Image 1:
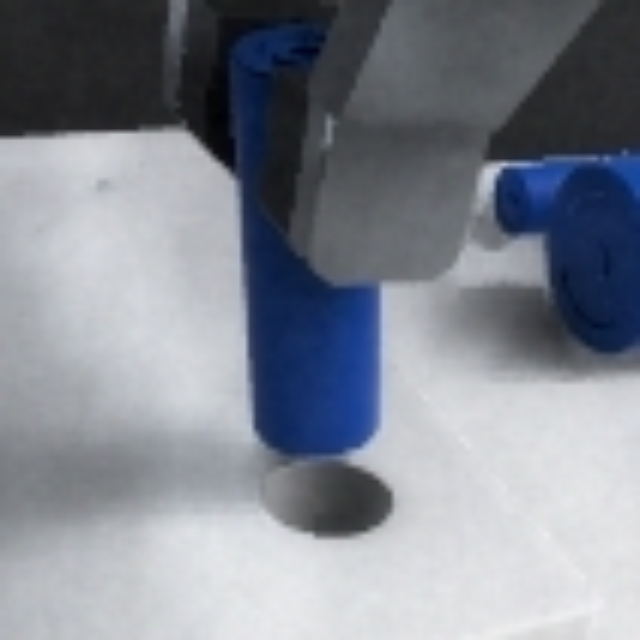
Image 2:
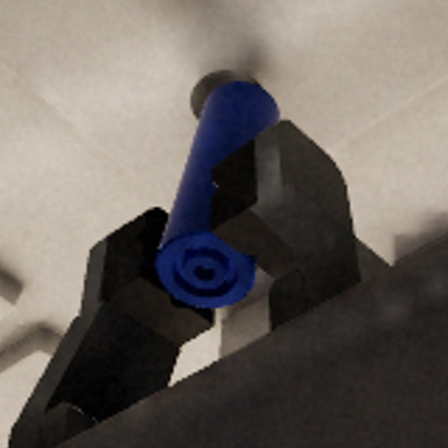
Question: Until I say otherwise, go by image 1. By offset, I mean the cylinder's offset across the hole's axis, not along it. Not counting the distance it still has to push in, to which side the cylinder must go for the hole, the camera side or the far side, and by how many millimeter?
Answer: To the camera side, 4.0 mm.

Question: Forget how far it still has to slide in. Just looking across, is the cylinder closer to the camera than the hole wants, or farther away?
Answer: farther away

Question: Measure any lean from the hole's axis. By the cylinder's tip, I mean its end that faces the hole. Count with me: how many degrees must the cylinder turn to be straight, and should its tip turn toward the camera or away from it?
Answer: 2 degrees, toward the camera.

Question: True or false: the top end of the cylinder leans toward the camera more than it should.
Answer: True

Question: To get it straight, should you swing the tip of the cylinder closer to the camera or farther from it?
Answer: closer

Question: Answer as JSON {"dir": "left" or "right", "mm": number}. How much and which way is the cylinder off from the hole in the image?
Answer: {"dir": "left", "mm": 2.3}

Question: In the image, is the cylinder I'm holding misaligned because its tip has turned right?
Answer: Yes

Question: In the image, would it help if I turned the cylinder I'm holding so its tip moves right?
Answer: No
